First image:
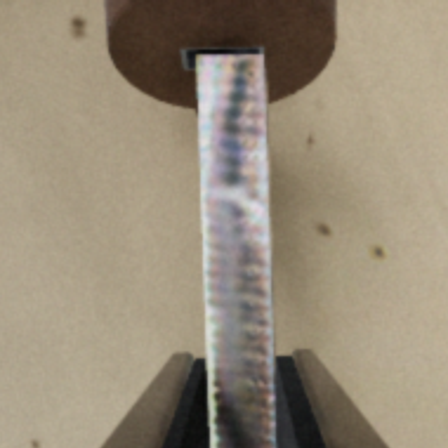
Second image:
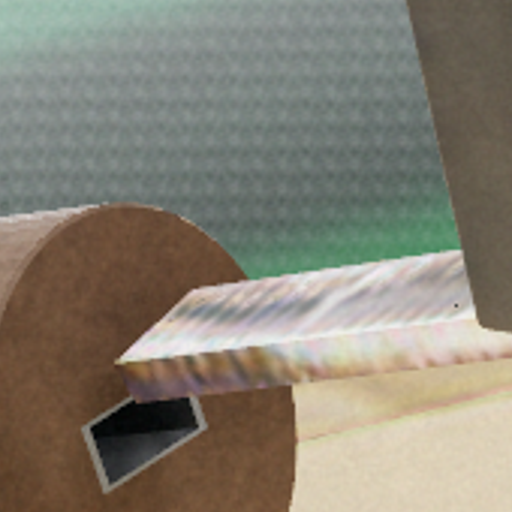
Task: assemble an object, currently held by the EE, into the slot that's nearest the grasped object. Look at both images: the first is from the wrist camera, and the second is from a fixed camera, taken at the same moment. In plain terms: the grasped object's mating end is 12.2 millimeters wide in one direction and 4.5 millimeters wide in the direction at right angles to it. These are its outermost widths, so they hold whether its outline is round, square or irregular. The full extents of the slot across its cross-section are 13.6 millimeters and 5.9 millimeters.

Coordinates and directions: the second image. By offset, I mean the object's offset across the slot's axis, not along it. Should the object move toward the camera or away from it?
away

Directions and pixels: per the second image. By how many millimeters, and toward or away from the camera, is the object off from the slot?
0.8 mm toward the camera.

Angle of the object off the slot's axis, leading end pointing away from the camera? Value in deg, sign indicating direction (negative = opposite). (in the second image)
+1

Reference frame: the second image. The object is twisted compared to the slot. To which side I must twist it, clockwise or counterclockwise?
Clockwise

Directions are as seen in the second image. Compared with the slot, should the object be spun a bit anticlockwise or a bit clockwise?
clockwise

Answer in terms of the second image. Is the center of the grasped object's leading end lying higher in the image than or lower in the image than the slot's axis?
higher

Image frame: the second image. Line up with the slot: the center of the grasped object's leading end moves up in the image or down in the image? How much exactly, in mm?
down, 7.4 mm

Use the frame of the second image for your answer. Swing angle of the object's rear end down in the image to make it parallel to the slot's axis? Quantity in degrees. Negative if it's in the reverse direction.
+1

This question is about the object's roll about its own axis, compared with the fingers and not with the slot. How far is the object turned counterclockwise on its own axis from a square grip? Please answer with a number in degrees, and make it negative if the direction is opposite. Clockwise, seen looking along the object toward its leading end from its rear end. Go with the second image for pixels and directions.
+10
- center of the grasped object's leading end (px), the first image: [232, 57]
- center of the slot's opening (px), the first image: [222, 58]
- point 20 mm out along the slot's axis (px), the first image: [226, 171]
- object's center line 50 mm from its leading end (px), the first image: [239, 343]
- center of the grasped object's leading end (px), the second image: [159, 346]
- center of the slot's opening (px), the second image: [144, 427]
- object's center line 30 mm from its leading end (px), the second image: [393, 316]
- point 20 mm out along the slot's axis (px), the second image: [300, 412]
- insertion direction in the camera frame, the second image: [-0.72, 0.08, 0.69]
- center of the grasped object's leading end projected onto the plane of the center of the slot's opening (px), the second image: [130, 349]
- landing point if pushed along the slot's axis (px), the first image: [231, 34]
